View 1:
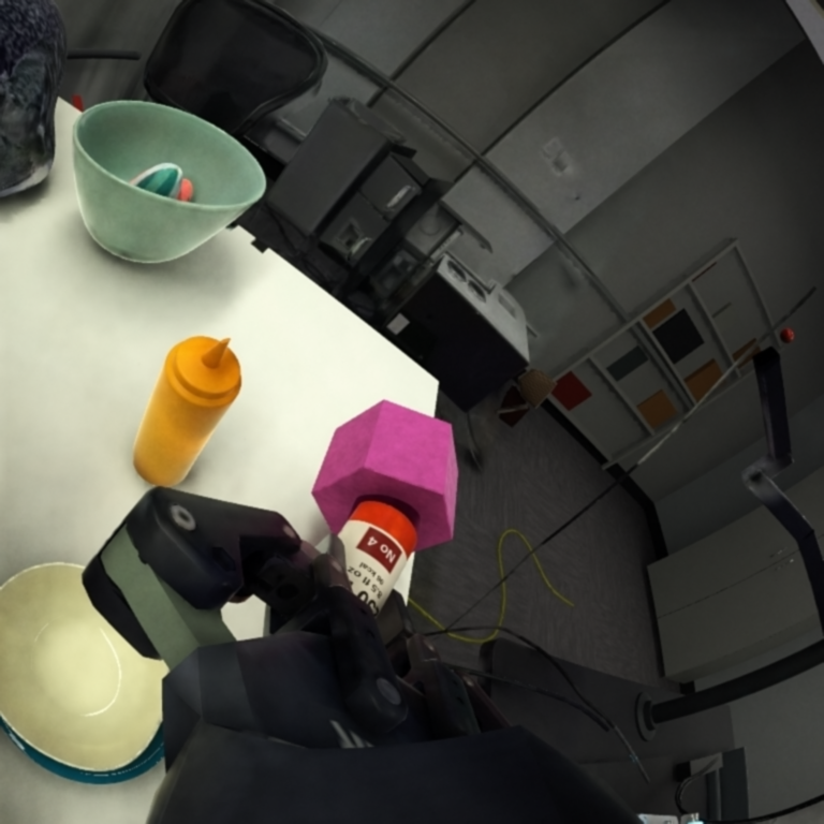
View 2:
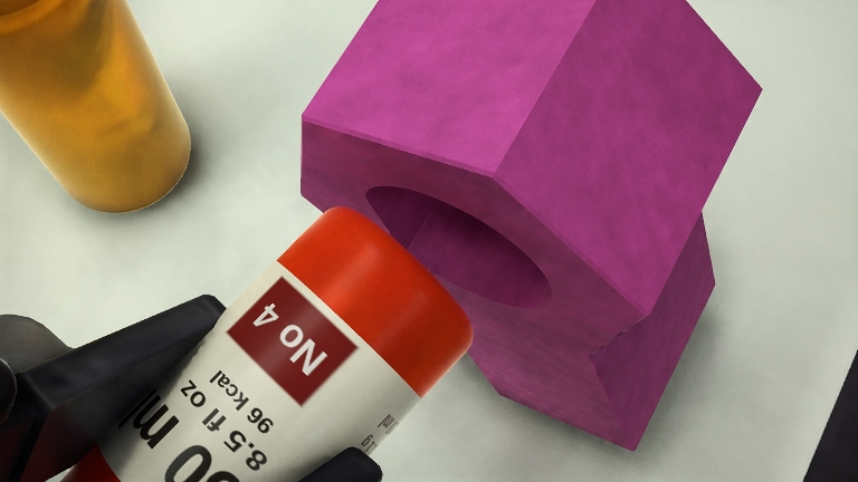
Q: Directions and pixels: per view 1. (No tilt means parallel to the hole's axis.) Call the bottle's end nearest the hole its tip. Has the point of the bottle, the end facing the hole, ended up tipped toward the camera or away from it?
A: Away from it
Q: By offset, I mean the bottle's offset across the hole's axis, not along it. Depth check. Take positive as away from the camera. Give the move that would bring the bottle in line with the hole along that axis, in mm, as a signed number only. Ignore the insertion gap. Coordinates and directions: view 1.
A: +9.8
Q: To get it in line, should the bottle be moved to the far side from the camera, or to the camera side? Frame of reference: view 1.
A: To the far side from the camera, 9.8 mm.
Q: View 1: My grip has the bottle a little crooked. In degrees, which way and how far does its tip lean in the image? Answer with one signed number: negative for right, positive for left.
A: -16°
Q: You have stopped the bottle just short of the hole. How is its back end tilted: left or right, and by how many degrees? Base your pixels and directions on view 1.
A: Left, 16°
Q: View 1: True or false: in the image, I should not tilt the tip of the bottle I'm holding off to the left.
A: False
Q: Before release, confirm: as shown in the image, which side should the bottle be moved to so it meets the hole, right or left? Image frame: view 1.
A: Left
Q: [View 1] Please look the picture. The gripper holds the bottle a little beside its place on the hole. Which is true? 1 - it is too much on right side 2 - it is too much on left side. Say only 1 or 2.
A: 1
